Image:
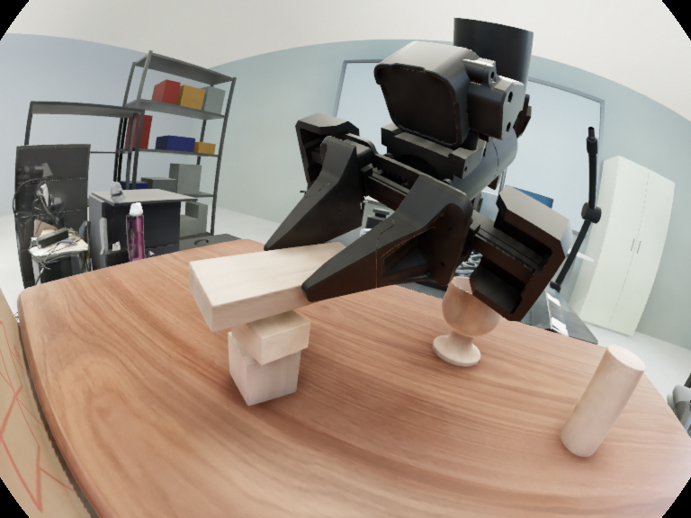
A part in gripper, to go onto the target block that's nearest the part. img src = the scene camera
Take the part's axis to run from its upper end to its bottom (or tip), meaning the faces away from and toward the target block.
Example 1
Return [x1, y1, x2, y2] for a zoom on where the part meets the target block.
[140, 160, 390, 410]
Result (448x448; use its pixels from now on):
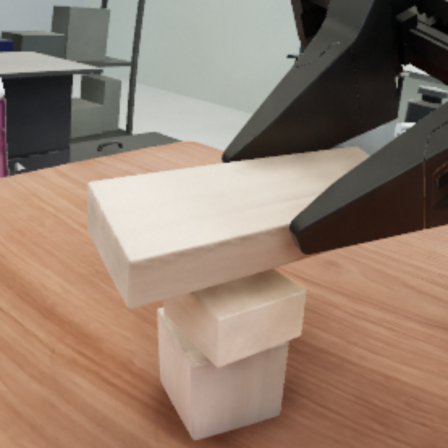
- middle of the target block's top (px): (233, 278)
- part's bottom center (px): (261, 231)
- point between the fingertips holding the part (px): (263, 209)
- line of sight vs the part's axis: 54.1 deg
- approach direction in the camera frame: [-0.17, 0.95, 0.27]
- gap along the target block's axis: 11.4 mm
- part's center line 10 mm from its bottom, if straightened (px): (264, 197)
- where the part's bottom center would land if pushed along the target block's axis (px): (257, 267)
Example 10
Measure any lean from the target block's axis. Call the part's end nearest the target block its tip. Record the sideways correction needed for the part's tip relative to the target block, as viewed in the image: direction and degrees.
Right, 5.9°
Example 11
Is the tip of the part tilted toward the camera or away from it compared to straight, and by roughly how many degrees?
Away from the camera, 12.6°
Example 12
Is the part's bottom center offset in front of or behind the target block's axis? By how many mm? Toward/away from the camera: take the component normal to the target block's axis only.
behind, 7.4 mm
